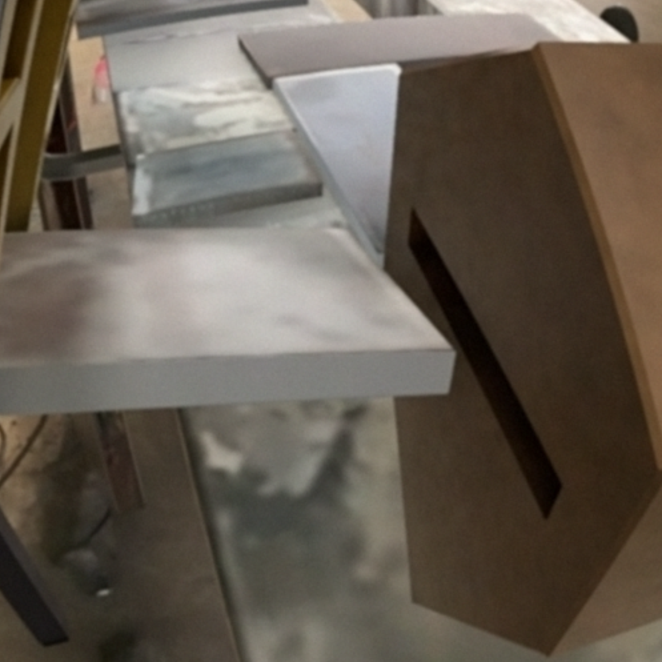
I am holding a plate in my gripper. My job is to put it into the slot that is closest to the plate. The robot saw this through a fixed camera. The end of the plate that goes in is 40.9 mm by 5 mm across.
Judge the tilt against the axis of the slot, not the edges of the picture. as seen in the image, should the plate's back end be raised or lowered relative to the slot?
it should be lowered.
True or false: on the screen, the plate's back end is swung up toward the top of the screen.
True
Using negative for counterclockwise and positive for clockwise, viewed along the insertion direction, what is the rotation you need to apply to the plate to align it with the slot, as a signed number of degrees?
+20.0°
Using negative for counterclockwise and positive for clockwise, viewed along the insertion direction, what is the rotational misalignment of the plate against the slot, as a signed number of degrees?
-20.0°
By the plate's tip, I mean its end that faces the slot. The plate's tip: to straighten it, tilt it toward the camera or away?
Toward, by 5.2°.
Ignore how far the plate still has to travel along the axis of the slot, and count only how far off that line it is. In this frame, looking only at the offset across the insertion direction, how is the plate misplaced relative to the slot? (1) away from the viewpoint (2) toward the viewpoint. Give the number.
1
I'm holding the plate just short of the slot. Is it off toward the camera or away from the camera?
It's off away from the camera.
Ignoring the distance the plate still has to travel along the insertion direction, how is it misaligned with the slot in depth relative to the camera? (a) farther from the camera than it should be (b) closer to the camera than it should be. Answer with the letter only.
a
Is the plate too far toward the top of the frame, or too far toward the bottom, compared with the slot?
Too far toward the top
